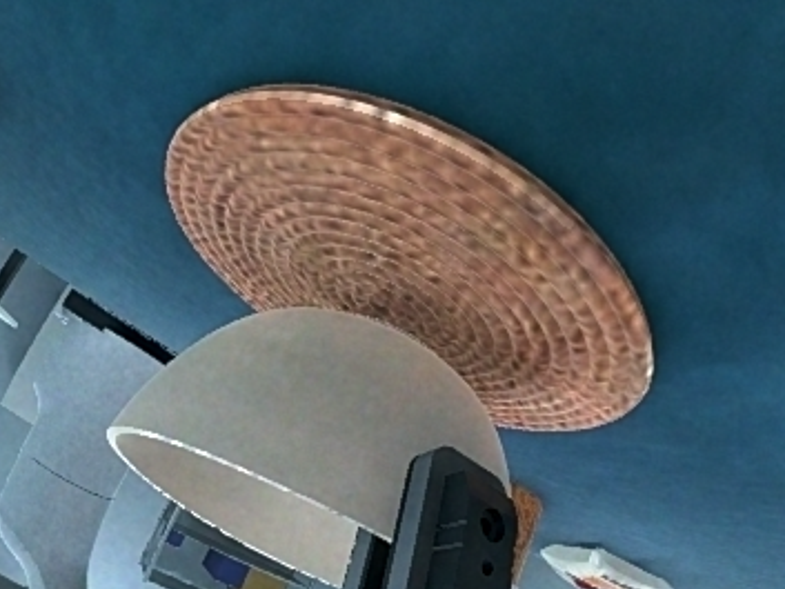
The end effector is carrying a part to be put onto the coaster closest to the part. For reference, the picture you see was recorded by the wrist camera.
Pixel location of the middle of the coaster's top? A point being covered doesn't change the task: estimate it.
(383, 311)
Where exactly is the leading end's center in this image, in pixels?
(378, 366)
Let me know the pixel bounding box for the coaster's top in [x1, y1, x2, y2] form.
[163, 99, 646, 432]
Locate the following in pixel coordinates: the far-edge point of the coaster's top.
(354, 376)
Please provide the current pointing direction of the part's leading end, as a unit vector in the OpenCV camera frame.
[0.35, -0.81, 0.48]
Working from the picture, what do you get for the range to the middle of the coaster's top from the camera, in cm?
16.5 cm
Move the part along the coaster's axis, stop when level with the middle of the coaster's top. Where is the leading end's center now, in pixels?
(394, 335)
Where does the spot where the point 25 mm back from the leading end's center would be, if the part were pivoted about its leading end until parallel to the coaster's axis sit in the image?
(344, 435)
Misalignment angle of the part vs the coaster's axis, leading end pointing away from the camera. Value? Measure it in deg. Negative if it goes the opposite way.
11.8
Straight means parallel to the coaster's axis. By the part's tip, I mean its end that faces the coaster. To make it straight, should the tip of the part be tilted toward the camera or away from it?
The tip should be tilted 11.8° toward the camera.
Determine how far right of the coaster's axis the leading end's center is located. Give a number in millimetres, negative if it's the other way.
7
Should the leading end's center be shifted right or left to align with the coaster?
left
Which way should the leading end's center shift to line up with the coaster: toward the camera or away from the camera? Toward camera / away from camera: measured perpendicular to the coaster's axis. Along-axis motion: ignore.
toward
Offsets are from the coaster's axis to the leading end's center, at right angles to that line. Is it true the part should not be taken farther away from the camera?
Yes
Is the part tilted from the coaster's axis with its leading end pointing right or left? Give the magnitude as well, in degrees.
0.5° left
